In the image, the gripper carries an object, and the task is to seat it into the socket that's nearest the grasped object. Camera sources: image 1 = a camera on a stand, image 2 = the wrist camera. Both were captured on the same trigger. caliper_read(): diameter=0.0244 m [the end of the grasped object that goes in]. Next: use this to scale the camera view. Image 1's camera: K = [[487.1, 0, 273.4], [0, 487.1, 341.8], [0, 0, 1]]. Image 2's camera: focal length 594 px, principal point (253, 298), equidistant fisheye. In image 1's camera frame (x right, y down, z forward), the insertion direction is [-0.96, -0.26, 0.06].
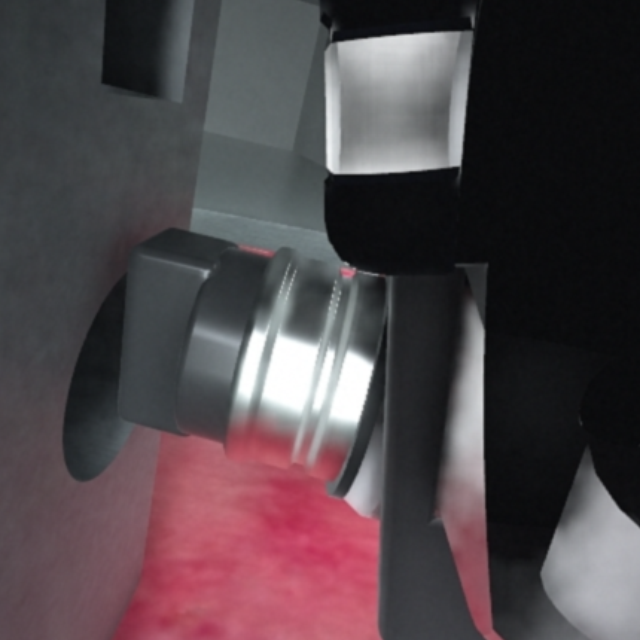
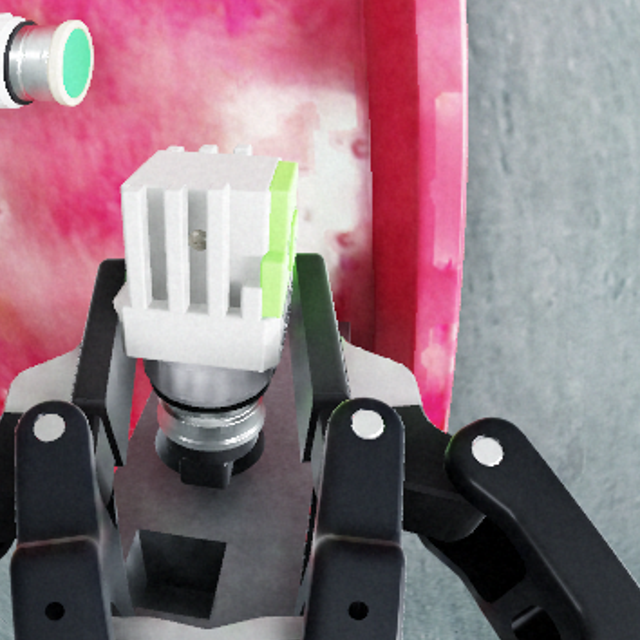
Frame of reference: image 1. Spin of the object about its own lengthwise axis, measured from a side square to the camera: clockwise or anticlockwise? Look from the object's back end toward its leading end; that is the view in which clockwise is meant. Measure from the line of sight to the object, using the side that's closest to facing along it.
anticlockwise

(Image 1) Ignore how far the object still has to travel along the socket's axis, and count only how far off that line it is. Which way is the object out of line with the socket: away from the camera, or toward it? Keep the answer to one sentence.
It is out of line toward the camera.

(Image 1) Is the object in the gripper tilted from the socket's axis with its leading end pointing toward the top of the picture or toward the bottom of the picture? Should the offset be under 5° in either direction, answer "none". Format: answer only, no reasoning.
none

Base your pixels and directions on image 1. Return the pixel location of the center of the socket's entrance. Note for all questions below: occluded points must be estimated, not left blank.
(123, 371)

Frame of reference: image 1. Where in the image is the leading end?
(140, 321)

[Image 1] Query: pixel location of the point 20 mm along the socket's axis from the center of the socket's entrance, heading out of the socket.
(274, 413)

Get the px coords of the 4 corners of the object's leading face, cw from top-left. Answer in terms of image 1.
(124, 243), (167, 222), (150, 377), (112, 422)

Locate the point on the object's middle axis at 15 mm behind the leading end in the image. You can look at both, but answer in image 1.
(265, 354)

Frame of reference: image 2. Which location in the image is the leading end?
(212, 457)

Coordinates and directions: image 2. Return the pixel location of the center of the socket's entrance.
(210, 439)

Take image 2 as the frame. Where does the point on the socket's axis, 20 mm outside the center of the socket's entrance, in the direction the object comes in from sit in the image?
(208, 377)

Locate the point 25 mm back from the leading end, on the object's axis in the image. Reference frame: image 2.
(210, 375)

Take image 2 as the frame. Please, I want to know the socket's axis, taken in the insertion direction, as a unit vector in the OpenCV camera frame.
[-0.02, 0.88, 0.48]

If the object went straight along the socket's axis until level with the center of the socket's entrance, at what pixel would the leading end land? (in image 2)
(212, 464)

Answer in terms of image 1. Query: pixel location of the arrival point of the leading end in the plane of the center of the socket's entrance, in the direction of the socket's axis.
(120, 316)
